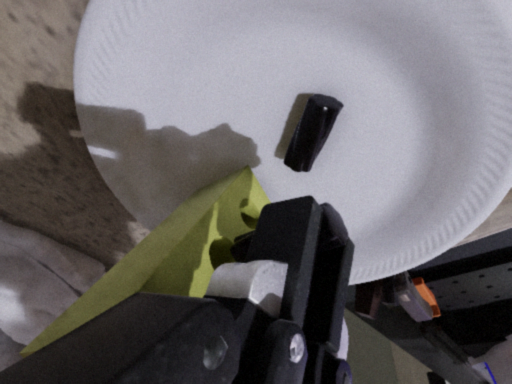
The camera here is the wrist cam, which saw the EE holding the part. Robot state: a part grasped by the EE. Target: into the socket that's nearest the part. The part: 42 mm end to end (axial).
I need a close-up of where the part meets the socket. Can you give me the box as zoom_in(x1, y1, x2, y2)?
zoom_in(170, 140, 360, 330)
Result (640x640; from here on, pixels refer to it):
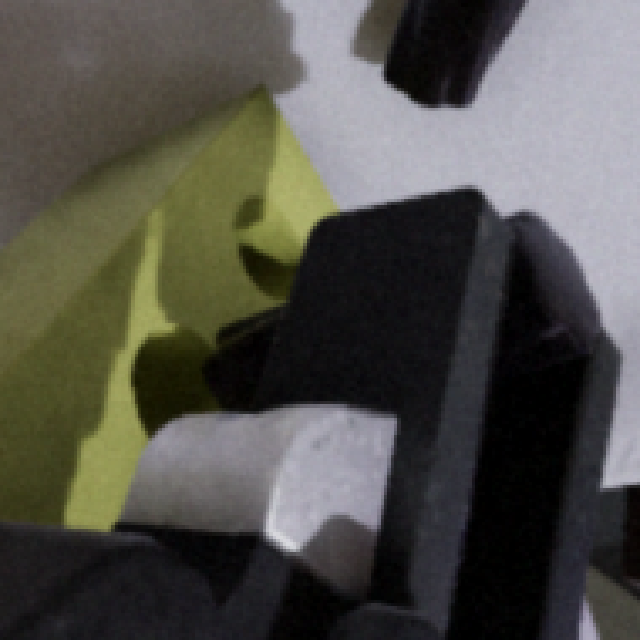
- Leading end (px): (244, 386)
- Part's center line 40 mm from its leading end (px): (546, 275)
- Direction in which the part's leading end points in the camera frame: [-0.79, 0.40, 0.48]
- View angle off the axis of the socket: 50 degrees

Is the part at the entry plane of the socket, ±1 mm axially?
No
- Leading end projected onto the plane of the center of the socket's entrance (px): (185, 403)

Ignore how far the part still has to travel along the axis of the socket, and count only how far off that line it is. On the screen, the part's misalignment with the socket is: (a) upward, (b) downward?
(b) downward

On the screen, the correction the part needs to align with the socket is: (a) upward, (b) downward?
(a) upward

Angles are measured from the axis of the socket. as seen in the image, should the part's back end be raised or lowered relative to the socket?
it should be lowered.

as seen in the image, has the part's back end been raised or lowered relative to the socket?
it's been raised.
